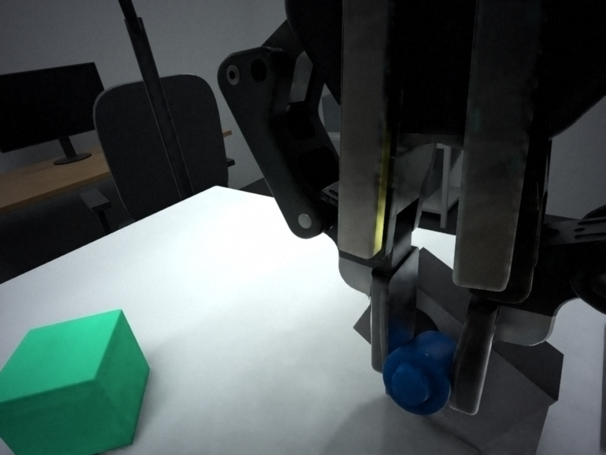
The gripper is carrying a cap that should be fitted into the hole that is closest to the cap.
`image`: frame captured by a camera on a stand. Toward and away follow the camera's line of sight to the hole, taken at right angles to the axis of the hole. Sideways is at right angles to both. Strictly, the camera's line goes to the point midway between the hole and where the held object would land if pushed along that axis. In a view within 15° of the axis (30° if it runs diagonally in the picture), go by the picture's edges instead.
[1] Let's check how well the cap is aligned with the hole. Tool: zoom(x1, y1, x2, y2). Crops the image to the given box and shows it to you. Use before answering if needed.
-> zoom(320, 175, 600, 455)
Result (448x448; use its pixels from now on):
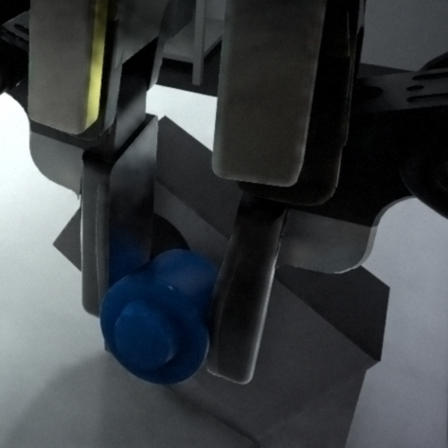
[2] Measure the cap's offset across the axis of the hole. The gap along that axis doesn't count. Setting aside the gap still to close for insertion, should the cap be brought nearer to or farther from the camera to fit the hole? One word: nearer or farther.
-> farther
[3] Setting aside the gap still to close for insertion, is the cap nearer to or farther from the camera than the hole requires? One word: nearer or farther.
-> nearer
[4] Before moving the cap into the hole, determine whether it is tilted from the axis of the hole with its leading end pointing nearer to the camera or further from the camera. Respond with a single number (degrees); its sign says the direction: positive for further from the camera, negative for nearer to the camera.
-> 13
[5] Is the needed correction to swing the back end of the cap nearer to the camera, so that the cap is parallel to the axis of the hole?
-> No
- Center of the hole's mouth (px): (142, 253)
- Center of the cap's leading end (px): (185, 288)
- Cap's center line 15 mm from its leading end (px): (164, 313)
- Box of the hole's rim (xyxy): [96, 207, 193, 300]
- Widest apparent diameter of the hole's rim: 109 px
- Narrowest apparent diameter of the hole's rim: 79 px
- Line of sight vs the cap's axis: 24°
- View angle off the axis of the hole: 37°
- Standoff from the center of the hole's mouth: 7.9 mm
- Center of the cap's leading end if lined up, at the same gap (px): (128, 270)
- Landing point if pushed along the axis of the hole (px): (197, 270)
